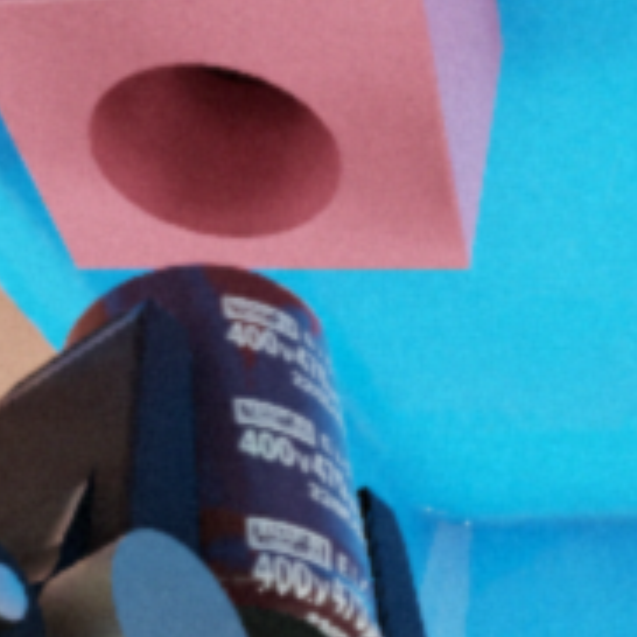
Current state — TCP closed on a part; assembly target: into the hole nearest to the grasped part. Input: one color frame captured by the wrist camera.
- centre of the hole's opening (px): x=213, y=156
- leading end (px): x=194, y=366
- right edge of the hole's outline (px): x=338, y=187
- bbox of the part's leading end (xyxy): [59, 258, 330, 462]
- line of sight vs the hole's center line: 51 degrees
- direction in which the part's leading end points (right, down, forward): [-0.02, -0.70, 0.71]
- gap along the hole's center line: 31.6 mm
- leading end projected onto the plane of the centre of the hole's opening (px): x=244, y=159
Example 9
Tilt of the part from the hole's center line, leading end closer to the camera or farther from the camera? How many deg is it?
18 degrees farther
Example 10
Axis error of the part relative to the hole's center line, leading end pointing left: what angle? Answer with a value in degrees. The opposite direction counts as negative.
+12
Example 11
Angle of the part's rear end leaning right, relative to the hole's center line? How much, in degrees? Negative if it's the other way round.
+12
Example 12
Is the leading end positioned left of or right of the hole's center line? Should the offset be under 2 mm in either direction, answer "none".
right
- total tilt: 22 degrees
